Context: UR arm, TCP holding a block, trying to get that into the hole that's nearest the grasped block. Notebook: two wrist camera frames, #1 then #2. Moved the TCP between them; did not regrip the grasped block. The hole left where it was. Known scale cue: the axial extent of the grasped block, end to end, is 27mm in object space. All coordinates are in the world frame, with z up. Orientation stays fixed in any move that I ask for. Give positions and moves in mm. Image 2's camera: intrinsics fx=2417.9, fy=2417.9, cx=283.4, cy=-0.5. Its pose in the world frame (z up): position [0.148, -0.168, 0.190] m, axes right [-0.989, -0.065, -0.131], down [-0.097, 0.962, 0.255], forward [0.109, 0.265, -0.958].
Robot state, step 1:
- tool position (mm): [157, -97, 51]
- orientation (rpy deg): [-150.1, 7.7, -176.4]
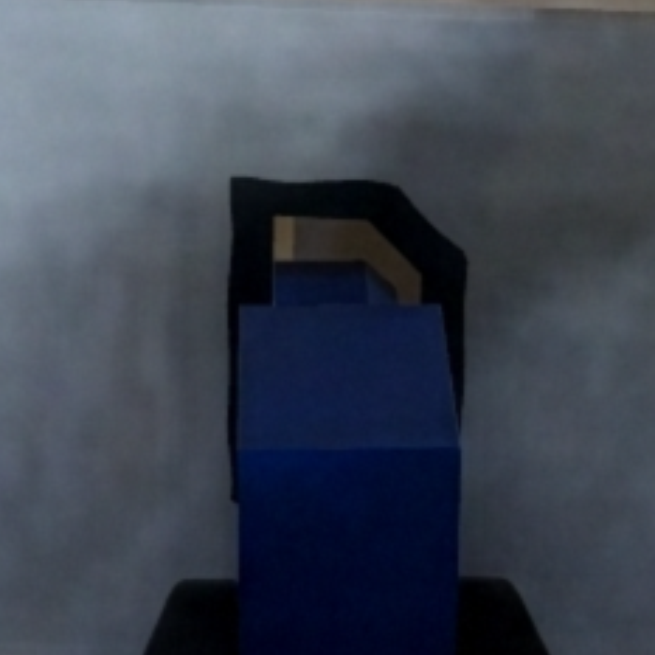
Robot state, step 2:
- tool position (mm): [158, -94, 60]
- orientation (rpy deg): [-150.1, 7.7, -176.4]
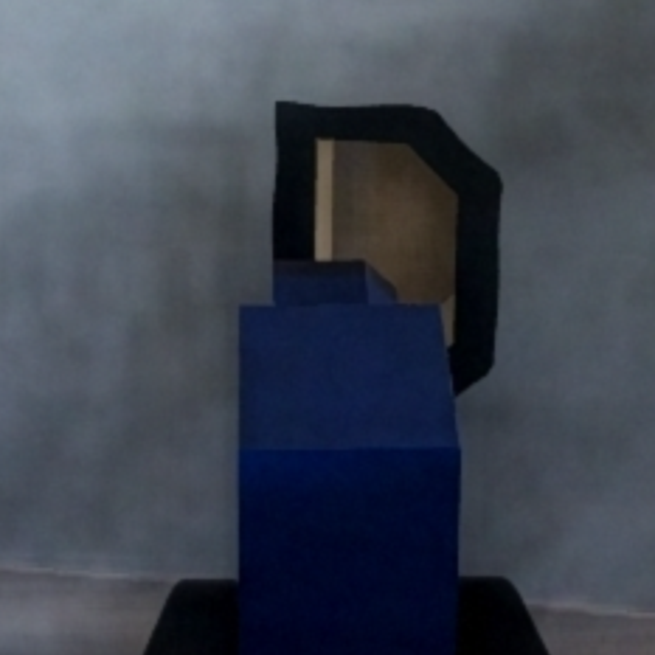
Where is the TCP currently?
[158, -94, 60]

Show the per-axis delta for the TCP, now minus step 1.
[1, 3, 9]
